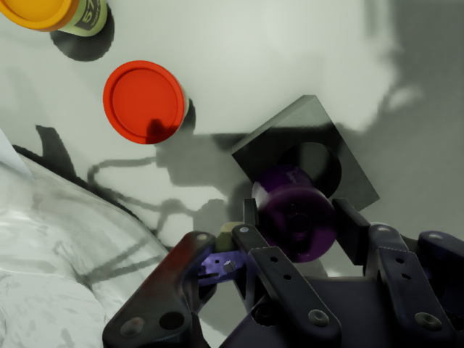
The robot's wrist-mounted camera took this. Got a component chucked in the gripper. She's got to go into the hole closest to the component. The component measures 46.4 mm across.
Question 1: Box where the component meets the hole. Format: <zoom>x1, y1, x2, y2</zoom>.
<zoom>180, 100, 370, 290</zoom>
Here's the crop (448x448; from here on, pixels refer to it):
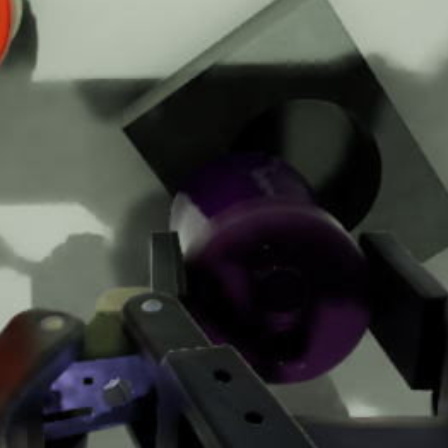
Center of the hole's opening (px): (301, 177)
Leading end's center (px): (243, 221)
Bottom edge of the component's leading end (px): (239, 288)
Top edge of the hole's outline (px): (308, 98)
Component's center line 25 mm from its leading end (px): (257, 253)
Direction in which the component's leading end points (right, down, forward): [0.03, -0.28, 0.96]
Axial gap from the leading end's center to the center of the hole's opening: 1.5 mm
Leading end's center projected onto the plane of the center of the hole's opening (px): (242, 220)

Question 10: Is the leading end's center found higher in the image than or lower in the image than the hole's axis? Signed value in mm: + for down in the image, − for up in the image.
14.2

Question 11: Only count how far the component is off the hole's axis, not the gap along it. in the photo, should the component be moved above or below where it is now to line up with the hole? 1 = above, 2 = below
1

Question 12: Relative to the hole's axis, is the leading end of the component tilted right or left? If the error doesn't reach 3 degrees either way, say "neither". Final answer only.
neither

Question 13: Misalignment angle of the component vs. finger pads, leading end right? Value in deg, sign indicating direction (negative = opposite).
0
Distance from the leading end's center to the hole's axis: 22.5 mm
